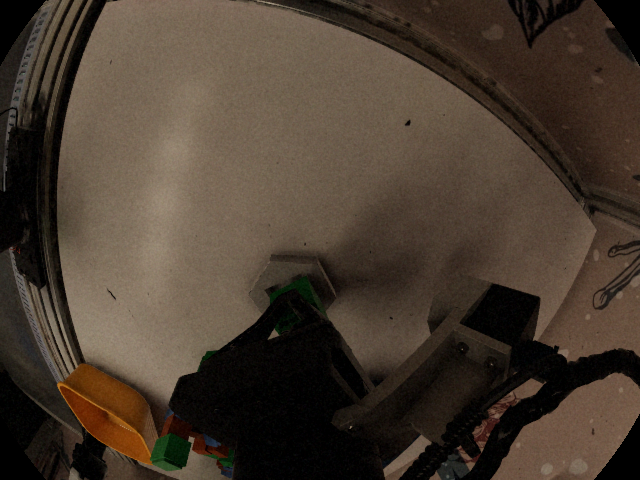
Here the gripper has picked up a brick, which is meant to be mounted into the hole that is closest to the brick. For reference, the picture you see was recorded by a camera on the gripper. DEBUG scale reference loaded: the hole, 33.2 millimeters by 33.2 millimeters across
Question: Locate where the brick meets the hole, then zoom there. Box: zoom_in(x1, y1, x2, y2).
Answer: zoom_in(240, 220, 350, 330)
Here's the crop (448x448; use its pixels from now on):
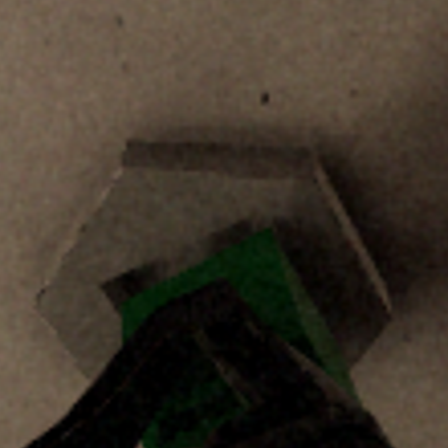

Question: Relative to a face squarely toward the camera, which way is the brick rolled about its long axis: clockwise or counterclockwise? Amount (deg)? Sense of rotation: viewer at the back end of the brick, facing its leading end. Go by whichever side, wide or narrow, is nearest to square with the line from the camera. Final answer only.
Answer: counterclockwise, 17.2°

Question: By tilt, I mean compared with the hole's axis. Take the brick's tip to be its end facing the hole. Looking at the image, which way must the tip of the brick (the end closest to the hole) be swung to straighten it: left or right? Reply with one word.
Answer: right

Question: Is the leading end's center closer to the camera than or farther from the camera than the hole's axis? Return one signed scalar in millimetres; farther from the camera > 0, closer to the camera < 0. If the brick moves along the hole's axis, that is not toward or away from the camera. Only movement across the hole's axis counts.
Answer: -2

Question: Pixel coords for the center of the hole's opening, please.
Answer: (212, 315)

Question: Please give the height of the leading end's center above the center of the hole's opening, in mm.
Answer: 7 mm

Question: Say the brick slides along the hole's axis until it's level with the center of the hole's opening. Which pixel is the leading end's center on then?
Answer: (233, 306)

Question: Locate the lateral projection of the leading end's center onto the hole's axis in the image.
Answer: (211, 336)
